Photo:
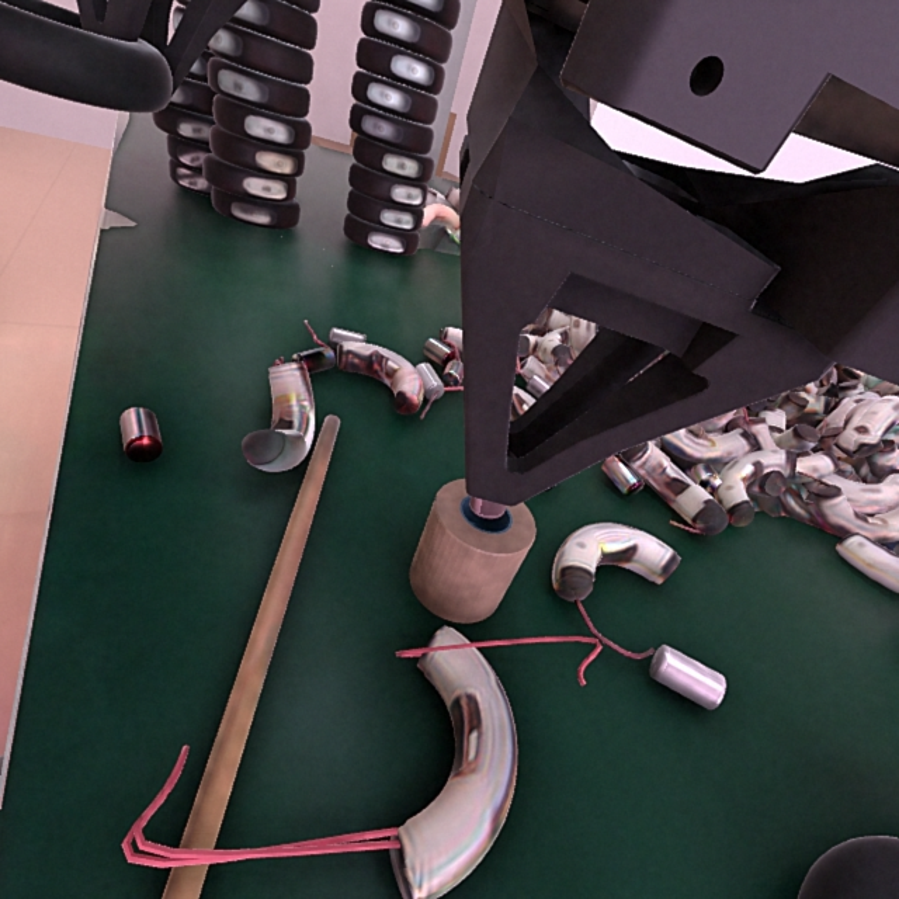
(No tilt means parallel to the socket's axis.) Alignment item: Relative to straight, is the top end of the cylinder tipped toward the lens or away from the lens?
The top end is tipped 7° toward the lens.
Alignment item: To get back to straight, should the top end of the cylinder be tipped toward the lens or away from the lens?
The top end should be tipped 7° away from the lens.
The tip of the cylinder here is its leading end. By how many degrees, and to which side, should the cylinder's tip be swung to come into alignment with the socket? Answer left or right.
9 degrees, left
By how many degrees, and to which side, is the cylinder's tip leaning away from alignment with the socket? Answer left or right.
9 degrees, right
